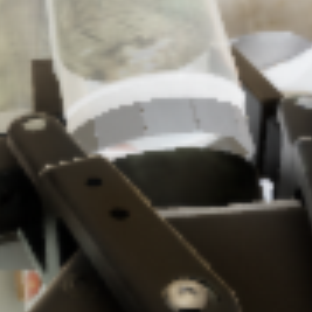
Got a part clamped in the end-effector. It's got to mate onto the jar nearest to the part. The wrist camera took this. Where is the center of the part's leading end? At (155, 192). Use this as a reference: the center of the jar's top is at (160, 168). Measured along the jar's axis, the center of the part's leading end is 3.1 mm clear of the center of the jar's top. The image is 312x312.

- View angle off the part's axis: 69°
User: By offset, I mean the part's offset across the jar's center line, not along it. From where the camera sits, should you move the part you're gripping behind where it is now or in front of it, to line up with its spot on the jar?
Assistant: In front
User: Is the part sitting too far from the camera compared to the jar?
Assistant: Yes
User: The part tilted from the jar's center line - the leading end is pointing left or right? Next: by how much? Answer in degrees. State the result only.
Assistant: 0°
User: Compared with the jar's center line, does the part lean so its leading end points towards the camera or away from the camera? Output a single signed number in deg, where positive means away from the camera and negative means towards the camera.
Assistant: 4
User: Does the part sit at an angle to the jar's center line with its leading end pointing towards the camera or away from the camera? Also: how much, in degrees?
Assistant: 4° away
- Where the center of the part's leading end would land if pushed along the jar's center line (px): (152, 180)
